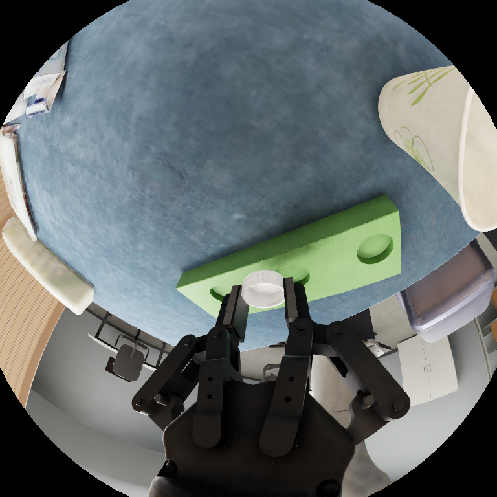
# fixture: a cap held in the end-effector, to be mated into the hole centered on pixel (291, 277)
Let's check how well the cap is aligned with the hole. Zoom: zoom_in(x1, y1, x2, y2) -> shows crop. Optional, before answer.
zoom_in(170, 160, 320, 310)
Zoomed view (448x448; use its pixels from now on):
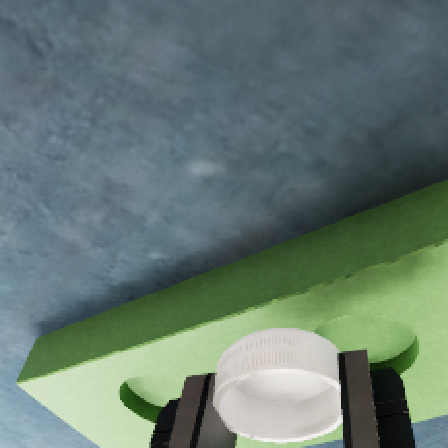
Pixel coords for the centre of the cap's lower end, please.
(281, 364)
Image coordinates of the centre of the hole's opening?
(363, 351)
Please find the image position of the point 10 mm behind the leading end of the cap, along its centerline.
(282, 398)
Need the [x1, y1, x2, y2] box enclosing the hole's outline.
[306, 313, 419, 383]
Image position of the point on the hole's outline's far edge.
(358, 383)
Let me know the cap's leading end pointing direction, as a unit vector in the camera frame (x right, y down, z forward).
[0.05, -0.68, 0.73]
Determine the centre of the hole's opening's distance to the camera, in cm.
16.8 cm
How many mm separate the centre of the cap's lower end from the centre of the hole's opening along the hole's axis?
20 mm
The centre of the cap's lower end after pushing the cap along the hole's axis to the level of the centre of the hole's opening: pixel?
(288, 305)
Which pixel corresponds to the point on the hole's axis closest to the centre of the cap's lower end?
(362, 408)
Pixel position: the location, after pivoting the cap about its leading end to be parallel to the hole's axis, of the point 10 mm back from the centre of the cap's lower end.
(277, 398)
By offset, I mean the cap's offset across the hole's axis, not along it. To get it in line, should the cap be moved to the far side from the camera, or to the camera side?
To the far side from the camera, 18 mm.
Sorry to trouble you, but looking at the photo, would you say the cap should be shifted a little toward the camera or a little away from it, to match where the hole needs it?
away
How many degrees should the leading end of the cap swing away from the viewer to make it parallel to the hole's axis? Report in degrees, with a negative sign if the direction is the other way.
0
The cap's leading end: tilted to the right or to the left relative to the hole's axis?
left
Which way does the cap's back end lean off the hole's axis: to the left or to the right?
right
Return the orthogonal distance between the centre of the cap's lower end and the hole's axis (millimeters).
28
